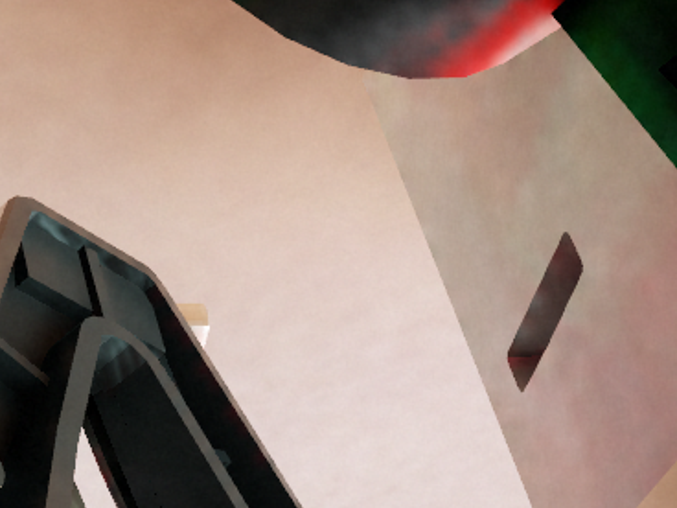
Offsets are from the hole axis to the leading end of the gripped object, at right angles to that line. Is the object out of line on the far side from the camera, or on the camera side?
On the camera side, 1 mm.
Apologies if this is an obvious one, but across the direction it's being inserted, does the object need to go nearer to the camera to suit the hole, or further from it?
further
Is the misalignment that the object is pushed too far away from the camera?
No
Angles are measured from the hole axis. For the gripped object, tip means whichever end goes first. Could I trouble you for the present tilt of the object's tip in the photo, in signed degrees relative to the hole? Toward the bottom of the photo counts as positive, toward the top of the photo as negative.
+3°
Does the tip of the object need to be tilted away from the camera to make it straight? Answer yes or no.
yes
